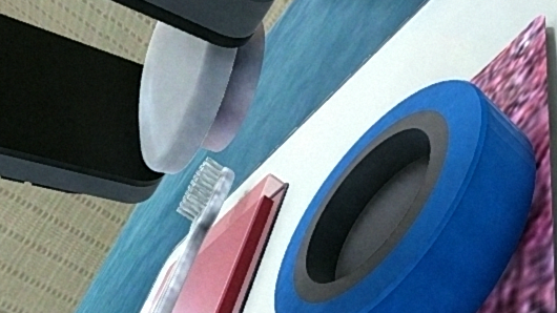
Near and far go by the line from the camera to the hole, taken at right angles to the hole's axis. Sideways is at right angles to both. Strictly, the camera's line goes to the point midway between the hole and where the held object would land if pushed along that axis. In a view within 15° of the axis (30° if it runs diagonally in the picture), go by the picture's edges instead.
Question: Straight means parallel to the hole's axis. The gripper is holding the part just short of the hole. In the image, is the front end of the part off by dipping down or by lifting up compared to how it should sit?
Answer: up
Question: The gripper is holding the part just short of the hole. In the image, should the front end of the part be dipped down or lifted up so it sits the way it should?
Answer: down
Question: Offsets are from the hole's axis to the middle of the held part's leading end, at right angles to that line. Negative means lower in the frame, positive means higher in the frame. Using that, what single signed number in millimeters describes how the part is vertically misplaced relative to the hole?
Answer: +2.4 mm
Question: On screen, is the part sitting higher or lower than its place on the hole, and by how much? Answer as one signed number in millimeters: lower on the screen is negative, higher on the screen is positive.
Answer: +2.4 mm
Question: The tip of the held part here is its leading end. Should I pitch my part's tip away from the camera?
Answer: No.
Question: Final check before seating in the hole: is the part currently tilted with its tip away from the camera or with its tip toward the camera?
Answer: It is tilted with its tip 13° away from the camera.
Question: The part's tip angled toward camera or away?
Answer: away
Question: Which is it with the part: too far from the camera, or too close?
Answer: Too close to the camera, 2.1 mm.
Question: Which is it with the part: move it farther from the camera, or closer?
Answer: Move it farther from the camera, 2.1 mm.
